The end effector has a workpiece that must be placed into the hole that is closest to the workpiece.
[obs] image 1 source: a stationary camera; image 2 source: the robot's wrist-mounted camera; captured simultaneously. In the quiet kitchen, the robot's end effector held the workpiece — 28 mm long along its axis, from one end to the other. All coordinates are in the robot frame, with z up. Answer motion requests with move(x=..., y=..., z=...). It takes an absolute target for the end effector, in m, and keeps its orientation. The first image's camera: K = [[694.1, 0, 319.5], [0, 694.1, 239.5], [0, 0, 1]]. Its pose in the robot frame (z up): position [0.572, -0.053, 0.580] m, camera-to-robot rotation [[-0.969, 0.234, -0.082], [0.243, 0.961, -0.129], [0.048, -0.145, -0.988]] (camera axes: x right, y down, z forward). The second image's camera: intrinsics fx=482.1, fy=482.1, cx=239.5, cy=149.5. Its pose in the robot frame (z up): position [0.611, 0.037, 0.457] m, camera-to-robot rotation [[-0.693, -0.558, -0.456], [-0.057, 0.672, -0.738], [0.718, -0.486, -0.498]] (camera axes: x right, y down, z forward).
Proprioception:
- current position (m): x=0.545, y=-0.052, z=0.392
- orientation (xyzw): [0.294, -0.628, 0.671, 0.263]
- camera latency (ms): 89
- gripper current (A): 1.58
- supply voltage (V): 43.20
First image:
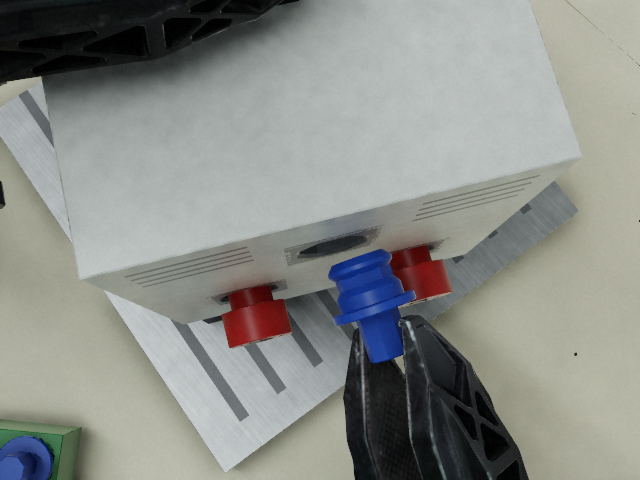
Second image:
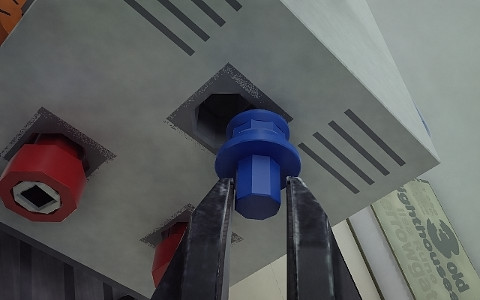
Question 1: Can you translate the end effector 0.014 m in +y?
move(x=0.545, y=-0.038, z=0.392)
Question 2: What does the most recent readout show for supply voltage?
43.20 V
